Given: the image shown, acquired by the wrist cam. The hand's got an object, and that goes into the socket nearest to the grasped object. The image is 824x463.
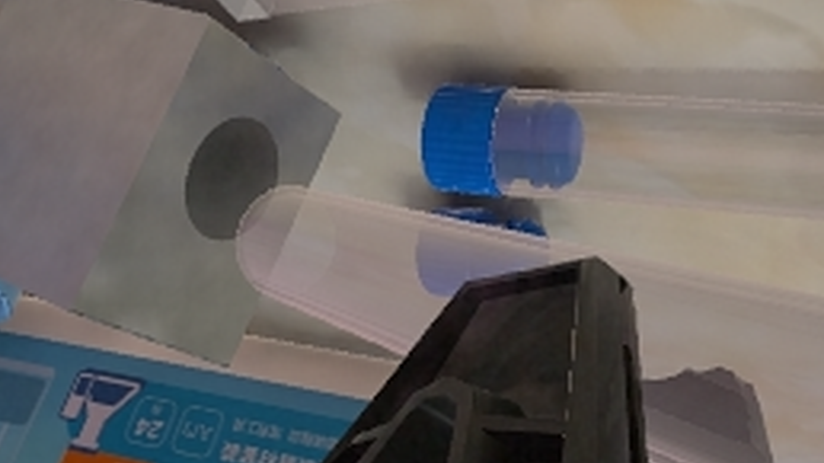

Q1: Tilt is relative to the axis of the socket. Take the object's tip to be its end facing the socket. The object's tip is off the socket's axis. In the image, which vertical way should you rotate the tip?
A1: Up

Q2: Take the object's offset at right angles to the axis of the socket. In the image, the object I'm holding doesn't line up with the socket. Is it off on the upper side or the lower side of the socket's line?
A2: lower

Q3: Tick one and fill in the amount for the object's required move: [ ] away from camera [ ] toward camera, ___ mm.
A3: Toward camera, 7.1 mm

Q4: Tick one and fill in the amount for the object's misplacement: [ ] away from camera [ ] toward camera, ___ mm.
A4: Away from camera, 7.1 mm

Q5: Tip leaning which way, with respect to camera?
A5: Away from the camera.

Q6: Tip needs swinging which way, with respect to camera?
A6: Toward the camera.

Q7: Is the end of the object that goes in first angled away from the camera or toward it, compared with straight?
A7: away
